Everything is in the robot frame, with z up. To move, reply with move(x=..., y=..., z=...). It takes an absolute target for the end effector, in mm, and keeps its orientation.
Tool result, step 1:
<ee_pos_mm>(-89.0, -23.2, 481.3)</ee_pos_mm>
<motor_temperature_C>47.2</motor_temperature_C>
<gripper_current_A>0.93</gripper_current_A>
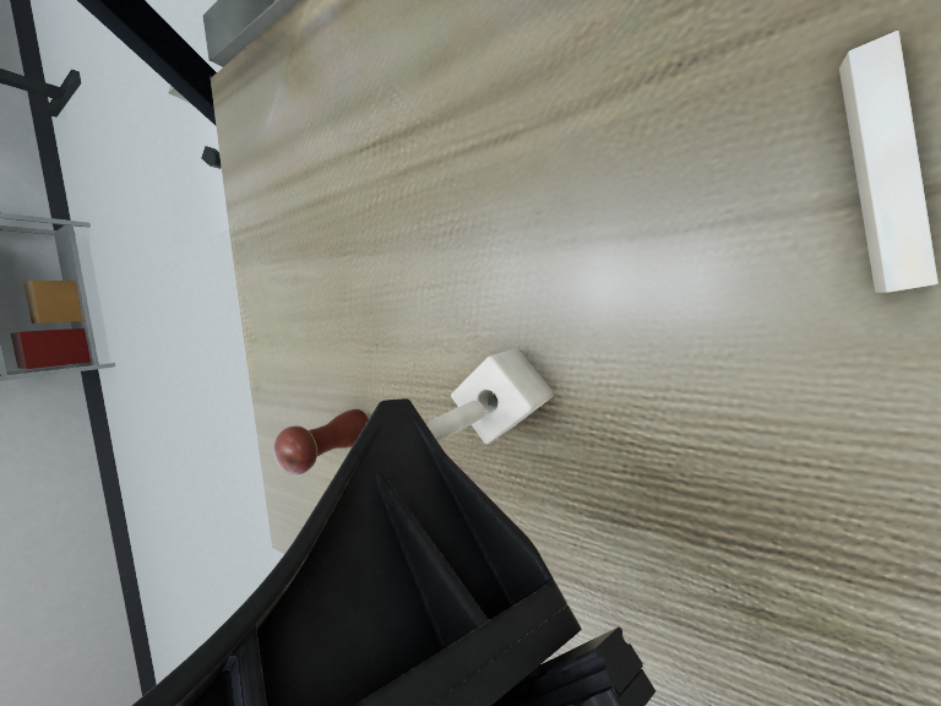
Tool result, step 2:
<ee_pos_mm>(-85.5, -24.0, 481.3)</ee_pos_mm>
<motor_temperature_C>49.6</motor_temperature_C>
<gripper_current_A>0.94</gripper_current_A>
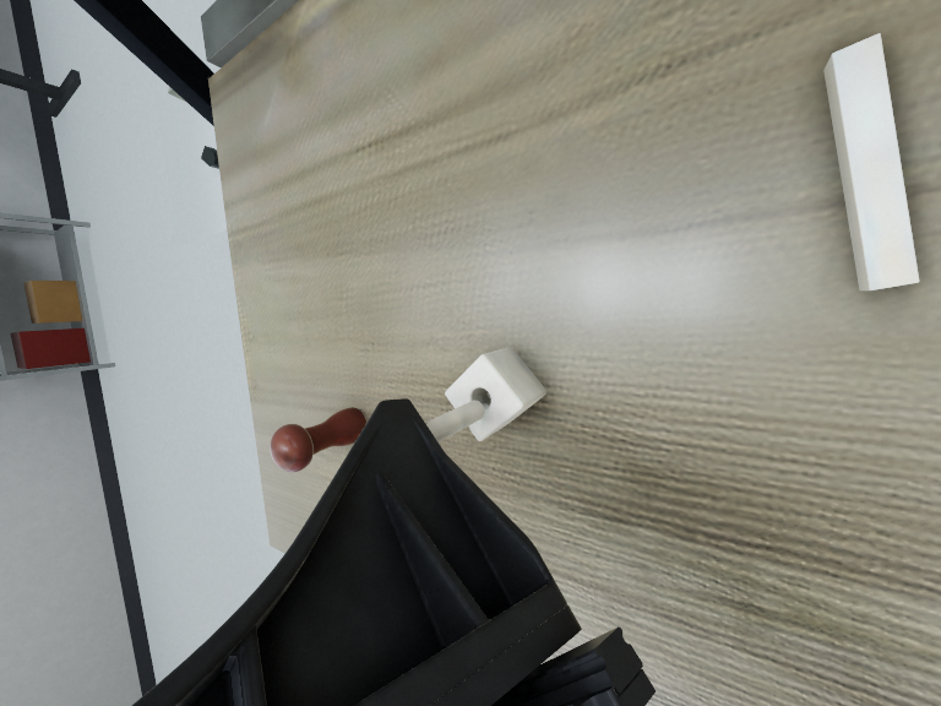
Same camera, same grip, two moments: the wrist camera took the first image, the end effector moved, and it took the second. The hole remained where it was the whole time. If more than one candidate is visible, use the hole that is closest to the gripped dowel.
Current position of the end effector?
(-85.5, -24.0, 481.3)
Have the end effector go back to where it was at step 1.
move(x=-89.0, y=-23.2, z=481.3)
